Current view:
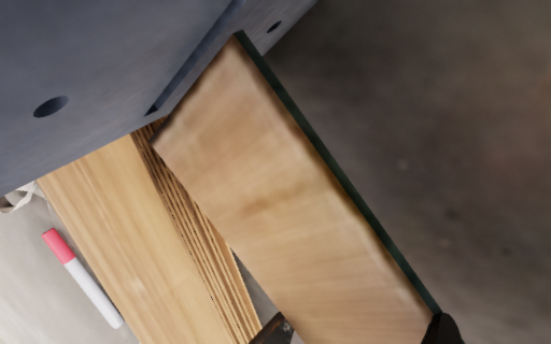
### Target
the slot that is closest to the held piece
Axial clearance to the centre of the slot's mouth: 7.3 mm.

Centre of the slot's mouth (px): [196, 54]
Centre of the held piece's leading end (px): [183, 98]
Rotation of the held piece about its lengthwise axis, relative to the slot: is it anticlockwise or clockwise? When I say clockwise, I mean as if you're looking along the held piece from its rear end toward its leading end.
Anticlockwise
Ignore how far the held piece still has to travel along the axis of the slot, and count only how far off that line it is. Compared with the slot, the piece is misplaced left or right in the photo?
Left
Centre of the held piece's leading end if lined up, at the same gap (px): [213, 76]
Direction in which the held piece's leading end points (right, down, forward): [-0.58, -0.80, -0.12]
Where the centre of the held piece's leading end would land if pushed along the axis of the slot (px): [167, 76]
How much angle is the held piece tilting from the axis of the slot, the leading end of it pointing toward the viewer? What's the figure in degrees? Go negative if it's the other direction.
0.8
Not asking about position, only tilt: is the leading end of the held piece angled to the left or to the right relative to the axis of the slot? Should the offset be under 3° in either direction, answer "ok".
ok
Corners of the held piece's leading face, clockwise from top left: [232, 32], [241, 28], [155, 136], [148, 140]
